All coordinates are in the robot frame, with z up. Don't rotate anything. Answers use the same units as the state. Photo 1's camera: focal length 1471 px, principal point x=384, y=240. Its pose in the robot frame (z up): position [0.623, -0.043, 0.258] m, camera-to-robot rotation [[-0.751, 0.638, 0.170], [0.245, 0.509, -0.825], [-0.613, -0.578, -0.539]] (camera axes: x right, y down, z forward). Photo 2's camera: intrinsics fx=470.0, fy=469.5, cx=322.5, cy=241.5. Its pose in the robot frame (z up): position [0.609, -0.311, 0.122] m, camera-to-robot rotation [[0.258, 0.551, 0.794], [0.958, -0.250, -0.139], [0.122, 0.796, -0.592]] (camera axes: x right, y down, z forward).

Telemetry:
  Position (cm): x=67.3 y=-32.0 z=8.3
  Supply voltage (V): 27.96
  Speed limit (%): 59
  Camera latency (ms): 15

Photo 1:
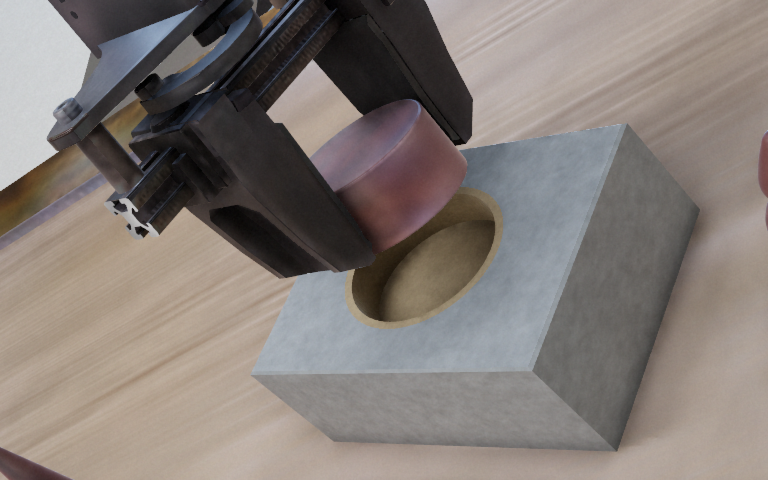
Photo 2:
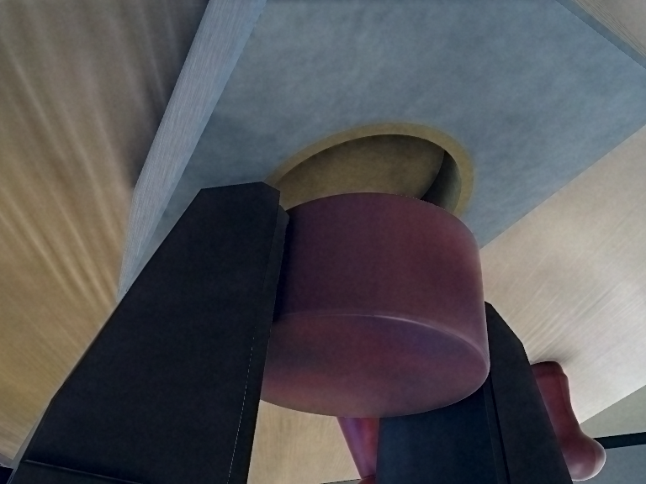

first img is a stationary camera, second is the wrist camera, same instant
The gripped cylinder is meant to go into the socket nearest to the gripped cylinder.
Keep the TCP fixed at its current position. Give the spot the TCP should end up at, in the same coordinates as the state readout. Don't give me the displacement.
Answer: x=67.3 y=-32.0 z=8.3

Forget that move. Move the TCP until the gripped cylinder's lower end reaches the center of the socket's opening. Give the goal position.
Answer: x=67.7 y=-31.9 z=7.0
